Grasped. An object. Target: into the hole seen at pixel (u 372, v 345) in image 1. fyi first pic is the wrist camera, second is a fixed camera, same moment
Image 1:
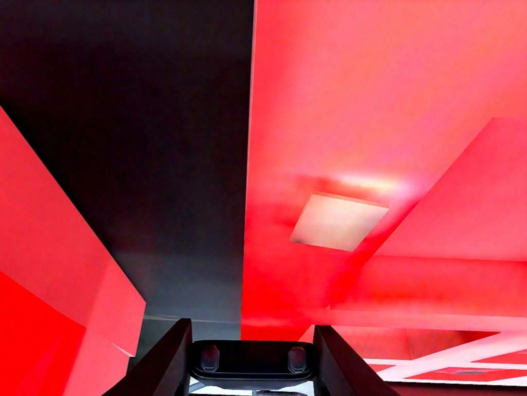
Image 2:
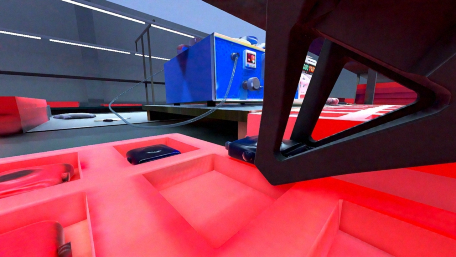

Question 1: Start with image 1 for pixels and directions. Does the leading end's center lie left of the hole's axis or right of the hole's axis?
left
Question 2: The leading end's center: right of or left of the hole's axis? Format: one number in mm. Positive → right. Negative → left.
-37
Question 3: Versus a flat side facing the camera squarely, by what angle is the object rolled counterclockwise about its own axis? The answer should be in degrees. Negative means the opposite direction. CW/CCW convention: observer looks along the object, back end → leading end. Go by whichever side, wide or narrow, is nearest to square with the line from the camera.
-1
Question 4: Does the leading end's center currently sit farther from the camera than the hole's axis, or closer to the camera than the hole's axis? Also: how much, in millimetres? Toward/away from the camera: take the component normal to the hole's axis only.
11 mm closer
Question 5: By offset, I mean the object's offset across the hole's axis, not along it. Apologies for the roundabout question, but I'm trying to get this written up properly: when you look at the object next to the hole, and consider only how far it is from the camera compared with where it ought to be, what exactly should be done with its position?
Move it farther from the camera
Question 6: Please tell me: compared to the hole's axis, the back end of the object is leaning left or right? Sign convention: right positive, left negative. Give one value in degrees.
+1
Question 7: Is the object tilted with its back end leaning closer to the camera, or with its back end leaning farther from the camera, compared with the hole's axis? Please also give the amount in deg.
1° farther
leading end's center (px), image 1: (251, 349)
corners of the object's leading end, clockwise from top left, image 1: (185, 338), (321, 341), (299, 358), (200, 356)
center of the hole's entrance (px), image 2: (214, 178)
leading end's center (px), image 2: (266, 156)
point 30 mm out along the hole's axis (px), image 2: (213, 117)
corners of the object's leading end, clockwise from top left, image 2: (223, 155), (256, 144), (311, 156), (283, 175)
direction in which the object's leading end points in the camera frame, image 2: [0.03, 0.99, 0.17]
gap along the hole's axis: 3 mm
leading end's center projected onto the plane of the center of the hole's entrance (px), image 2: (266, 161)
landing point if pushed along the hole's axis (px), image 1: (252, 338)
